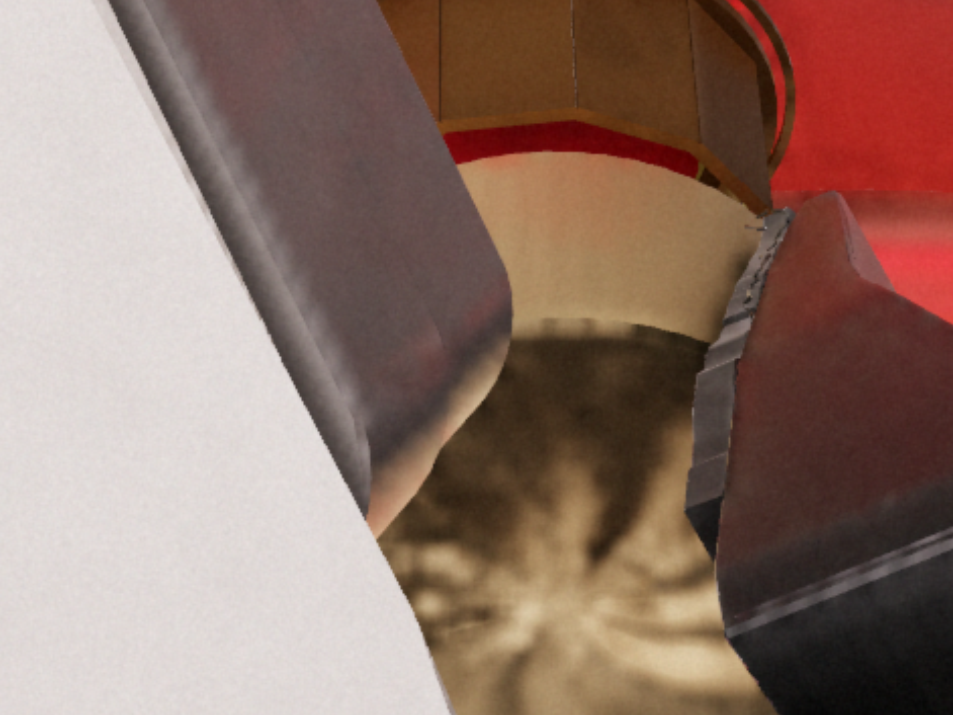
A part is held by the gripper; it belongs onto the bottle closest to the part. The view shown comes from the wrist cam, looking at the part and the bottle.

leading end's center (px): (553, 393)
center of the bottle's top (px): (541, 278)
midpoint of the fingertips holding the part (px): (546, 391)
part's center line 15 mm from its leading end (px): (556, 515)
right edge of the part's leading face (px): (843, 383)
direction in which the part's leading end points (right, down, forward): [-0.10, -0.58, 0.81]
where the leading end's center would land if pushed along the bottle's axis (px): (549, 260)
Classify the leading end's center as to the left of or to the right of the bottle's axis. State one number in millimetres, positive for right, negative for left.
+0.7
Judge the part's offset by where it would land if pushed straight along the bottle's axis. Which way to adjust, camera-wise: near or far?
Far.
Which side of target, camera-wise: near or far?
Near.
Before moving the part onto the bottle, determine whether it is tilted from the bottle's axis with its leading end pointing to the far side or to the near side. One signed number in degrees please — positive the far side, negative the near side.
+14
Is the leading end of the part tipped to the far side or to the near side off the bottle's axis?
far side
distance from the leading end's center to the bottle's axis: 2.5 mm
